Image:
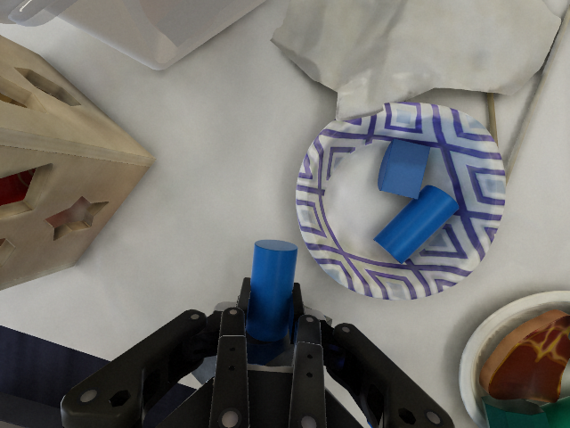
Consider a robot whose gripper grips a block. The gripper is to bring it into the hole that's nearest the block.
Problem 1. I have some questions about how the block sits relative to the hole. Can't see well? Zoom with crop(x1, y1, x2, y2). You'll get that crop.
crop(200, 180, 360, 340)
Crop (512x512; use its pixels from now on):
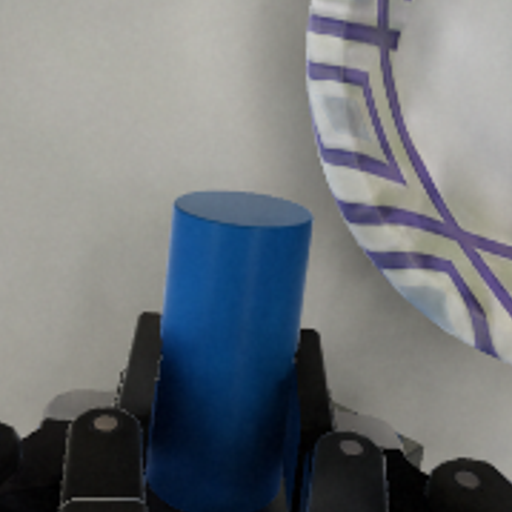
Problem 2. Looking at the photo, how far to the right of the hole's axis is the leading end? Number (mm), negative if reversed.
5.6
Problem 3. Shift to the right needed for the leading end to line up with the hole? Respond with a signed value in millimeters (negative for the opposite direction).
-5.6
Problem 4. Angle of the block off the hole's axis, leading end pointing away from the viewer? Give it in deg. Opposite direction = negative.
0
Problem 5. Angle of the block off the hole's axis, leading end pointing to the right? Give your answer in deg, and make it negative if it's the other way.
1
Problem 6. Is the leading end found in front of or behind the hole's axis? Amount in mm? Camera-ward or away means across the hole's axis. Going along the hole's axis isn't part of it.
0.4 mm in front
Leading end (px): (214, 475)
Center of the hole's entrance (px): (187, 482)
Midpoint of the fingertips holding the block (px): (225, 360)
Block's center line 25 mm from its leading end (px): (226, 366)
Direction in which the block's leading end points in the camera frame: [-0.11, 0.99, 0.12]
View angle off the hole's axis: 58°
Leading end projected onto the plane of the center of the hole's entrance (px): (212, 486)
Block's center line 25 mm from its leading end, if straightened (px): (227, 366)
